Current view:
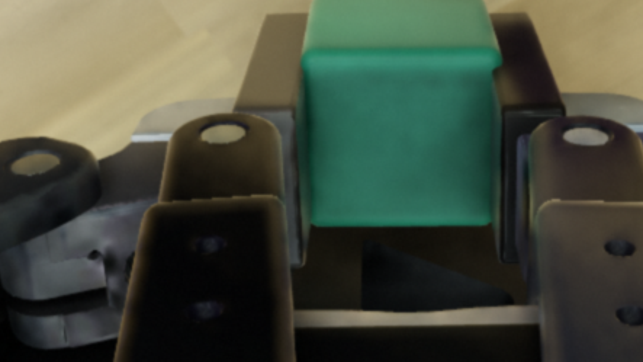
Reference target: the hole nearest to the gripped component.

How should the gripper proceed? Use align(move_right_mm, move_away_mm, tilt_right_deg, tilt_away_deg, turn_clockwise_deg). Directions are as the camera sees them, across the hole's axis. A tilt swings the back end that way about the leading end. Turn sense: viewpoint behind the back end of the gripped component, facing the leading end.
align(14.6, 6.4, 22, 8, 0)
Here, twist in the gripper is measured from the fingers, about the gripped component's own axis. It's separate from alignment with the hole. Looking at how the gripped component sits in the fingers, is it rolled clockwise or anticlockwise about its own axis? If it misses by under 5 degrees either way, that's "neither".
neither
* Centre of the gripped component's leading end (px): (399,185)
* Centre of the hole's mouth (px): (443,312)
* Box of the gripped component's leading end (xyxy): [306, 146, 496, 232]
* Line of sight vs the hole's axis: 61 degrees
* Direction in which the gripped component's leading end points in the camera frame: [0.00, 0.91, 0.40]
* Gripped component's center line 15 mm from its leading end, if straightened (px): (442,98)
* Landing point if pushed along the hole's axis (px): (349,285)
